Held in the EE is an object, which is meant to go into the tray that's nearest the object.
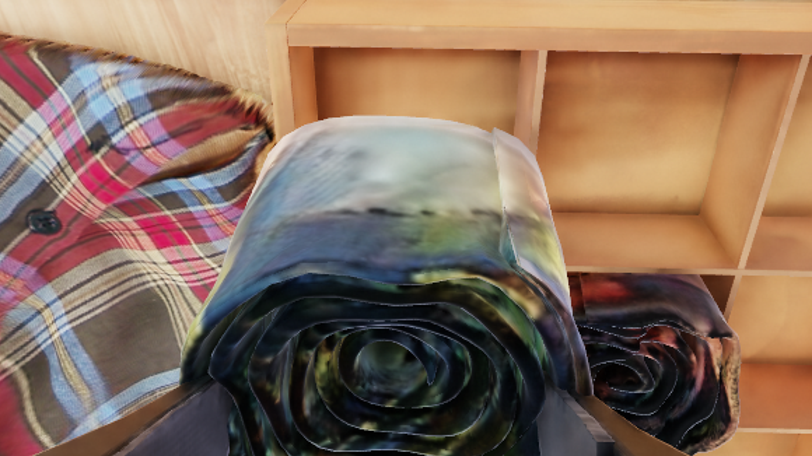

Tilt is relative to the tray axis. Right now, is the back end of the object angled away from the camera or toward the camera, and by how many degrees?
Away from the camera, 6.1 degrees
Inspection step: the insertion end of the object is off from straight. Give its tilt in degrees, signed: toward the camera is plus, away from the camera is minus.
6.1°
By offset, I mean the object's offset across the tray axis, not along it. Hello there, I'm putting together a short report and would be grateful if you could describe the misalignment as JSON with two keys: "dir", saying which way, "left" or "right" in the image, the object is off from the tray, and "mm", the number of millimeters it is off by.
{"dir": "left", "mm": 1.1}
